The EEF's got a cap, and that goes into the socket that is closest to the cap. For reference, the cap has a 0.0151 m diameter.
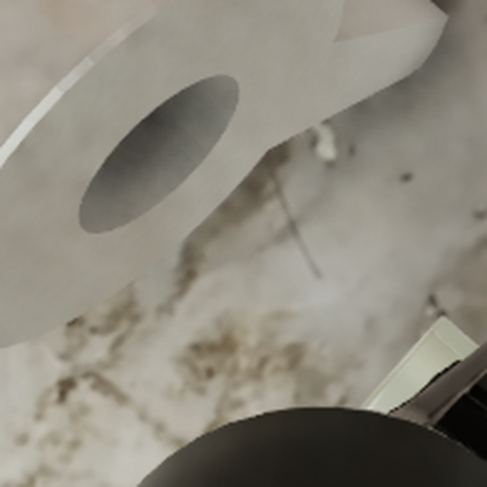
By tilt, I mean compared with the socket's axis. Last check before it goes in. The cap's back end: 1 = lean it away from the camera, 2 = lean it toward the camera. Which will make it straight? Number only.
2

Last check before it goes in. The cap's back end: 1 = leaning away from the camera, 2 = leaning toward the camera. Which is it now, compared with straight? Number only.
1

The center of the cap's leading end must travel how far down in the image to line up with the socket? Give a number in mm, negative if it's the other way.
-2
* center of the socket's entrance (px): [162, 155]
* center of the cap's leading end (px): [382, 383]
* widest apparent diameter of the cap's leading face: 185 px
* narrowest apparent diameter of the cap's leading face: 5 px
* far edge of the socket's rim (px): [186, 178]
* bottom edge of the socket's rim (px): [84, 231]
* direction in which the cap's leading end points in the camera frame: [-0.75, -0.66, 0.01]
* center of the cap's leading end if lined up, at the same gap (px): [395, 369]
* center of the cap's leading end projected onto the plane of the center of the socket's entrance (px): [150, 168]
